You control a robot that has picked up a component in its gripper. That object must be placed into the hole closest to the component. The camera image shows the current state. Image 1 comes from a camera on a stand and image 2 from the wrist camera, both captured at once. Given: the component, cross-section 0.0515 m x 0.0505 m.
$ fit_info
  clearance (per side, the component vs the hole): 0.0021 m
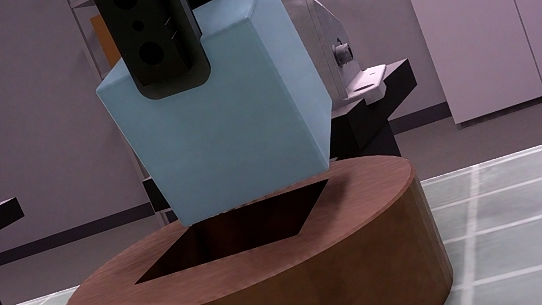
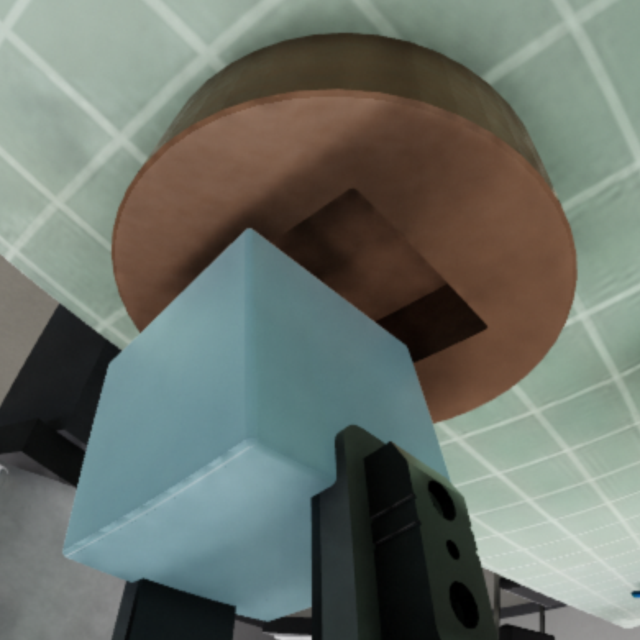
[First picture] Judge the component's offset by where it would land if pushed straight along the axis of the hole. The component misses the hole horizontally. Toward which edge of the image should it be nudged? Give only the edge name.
left

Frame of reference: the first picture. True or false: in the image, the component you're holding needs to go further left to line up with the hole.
True

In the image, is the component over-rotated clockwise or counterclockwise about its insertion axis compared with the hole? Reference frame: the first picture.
counterclockwise

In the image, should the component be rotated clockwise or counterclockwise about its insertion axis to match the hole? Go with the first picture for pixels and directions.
clockwise

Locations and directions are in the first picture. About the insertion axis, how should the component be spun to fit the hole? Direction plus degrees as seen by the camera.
CW 2°

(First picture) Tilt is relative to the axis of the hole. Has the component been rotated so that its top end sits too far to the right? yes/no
no

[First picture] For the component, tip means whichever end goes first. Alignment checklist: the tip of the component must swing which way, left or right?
left

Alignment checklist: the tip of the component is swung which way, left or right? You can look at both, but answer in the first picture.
right

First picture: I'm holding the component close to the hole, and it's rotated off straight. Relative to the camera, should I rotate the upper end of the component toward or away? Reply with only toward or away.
away

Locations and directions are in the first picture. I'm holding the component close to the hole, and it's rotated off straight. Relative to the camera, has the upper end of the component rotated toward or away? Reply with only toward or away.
toward

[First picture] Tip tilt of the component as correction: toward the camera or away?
As correction, the tip should be tilted 13° toward the camera.

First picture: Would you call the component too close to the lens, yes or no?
No

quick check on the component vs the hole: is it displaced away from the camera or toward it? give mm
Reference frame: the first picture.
away from the camera, 7 mm

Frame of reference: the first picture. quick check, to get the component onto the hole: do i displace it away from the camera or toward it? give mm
toward the camera, 7 mm
